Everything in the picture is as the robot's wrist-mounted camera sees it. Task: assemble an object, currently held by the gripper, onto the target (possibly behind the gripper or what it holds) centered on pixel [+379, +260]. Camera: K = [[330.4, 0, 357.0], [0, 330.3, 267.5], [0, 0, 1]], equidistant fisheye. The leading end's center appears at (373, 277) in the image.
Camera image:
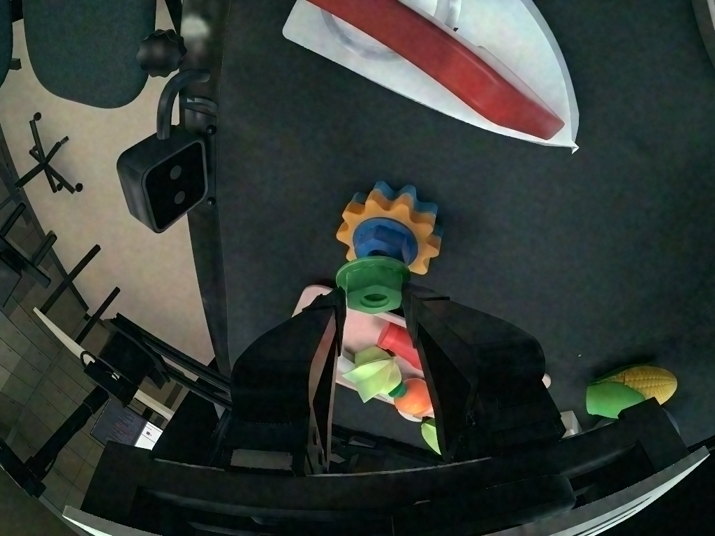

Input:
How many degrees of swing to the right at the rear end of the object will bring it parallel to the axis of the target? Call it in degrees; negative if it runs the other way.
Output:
-20

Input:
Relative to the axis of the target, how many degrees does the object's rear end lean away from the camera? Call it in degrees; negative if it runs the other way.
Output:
+6

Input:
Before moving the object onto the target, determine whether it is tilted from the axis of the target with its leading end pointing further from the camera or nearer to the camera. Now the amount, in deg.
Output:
6° nearer
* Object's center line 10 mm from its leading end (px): (374, 296)
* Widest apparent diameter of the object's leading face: 75 px
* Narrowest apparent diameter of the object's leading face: 41 px
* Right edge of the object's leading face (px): (409, 279)
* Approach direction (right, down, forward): [0.29, -0.69, 0.67]
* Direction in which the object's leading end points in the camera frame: [-0.02, -0.82, 0.56]
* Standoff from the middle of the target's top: 12.1 mm
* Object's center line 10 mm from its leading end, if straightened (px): (367, 293)
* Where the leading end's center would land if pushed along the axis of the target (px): (379, 259)
